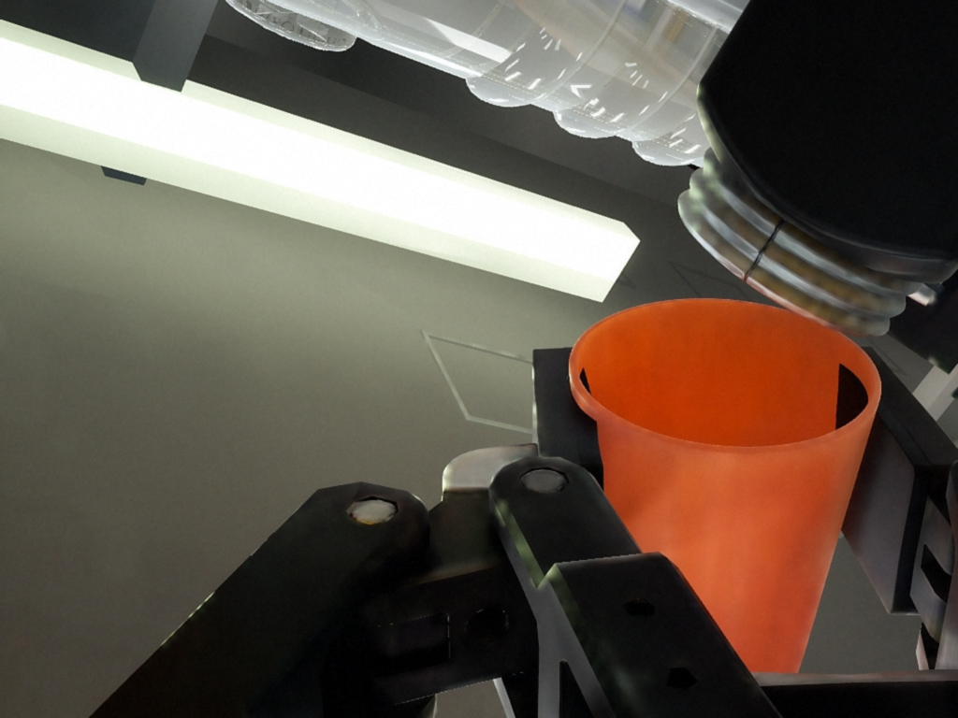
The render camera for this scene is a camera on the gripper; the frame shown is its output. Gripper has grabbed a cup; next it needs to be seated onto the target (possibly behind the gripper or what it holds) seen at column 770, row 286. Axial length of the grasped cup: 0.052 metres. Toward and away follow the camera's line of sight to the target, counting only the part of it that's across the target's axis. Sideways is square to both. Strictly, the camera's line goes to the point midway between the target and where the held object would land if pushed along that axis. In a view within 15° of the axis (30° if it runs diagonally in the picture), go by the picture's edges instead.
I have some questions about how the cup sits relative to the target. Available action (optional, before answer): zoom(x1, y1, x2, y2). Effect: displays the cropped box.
zoom(368, 128, 958, 718)
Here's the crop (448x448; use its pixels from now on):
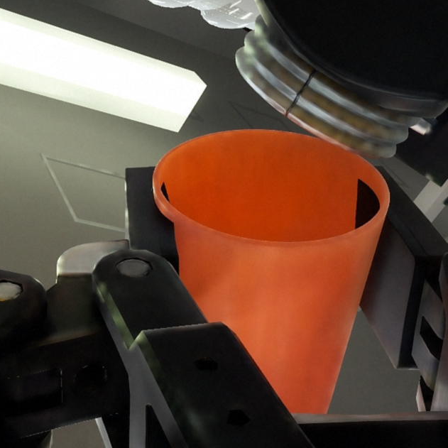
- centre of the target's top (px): [305, 120]
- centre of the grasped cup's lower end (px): [269, 177]
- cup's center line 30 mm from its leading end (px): [257, 315]
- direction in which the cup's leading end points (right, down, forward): [-0.03, -0.88, -0.48]
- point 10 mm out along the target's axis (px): [272, 167]
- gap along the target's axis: 12 mm
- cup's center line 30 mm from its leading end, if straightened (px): [182, 303]
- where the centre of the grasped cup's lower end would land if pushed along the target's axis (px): [308, 121]
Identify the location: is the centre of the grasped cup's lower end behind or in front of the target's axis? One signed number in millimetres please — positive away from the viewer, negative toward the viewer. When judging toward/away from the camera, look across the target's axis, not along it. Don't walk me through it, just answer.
0
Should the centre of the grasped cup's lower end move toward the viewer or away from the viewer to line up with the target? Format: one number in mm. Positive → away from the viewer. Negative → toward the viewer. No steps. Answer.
0
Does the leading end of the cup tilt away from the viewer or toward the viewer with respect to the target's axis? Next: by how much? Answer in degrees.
toward, 14 deg
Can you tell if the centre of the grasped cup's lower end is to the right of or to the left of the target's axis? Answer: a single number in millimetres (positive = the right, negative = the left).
0
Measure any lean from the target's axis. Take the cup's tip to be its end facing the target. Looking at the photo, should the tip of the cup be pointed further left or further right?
It should be pointed further right.
